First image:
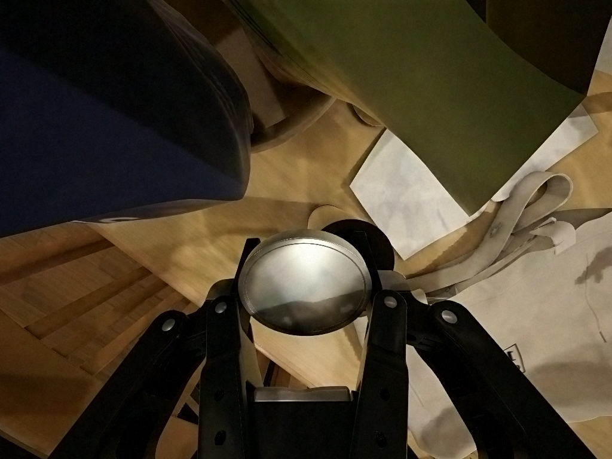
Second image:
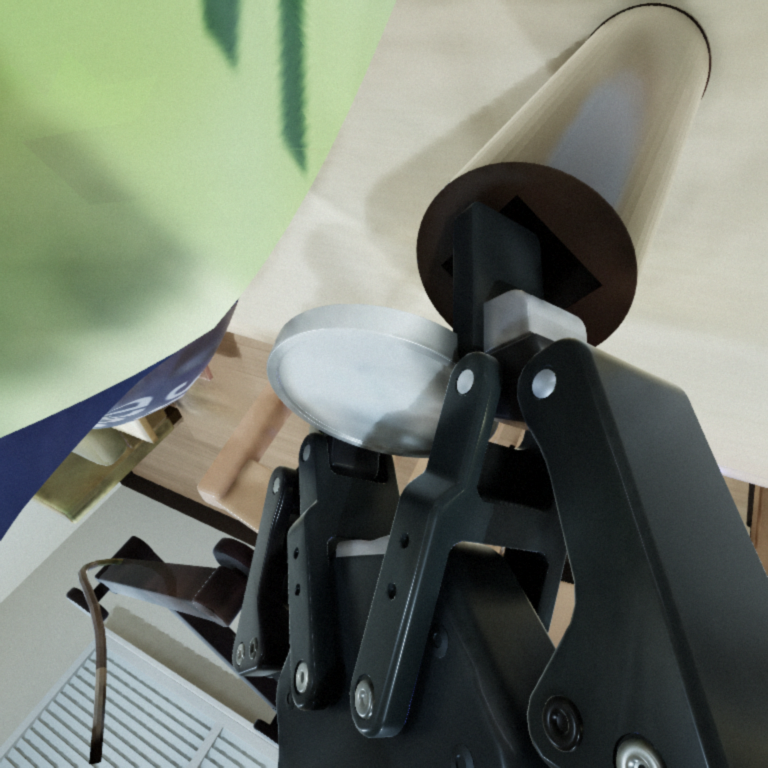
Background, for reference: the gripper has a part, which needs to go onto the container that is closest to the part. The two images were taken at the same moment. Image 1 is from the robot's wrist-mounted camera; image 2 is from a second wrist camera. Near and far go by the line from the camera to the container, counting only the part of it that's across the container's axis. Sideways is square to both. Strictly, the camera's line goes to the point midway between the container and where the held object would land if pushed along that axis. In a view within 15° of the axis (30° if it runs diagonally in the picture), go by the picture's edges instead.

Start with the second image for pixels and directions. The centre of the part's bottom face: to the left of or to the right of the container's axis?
Left
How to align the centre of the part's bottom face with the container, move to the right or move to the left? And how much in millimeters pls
Right, 12 mm
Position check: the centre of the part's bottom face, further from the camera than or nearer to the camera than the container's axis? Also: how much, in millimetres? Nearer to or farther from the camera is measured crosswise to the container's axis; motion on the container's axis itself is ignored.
Further, 24 mm
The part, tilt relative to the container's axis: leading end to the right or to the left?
Left
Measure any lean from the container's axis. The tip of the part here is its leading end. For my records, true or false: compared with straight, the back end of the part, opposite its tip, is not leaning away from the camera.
False
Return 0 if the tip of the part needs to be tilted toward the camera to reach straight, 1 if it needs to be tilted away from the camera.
1
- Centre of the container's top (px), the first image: (349, 263)
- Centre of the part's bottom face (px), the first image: (305, 283)
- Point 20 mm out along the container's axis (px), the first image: (357, 276)
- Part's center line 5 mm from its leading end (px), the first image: (304, 291)
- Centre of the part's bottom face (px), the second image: (386, 380)
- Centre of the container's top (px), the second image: (516, 274)
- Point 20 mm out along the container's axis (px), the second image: (487, 320)
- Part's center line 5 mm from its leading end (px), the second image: (381, 397)
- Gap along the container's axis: 31 mm
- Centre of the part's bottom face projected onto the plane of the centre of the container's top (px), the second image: (438, 310)
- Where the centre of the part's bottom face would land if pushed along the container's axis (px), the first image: (306, 260)
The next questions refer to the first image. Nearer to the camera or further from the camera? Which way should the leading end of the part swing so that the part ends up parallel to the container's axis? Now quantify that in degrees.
Further, 18°
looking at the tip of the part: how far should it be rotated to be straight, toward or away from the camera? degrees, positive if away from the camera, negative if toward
+18°
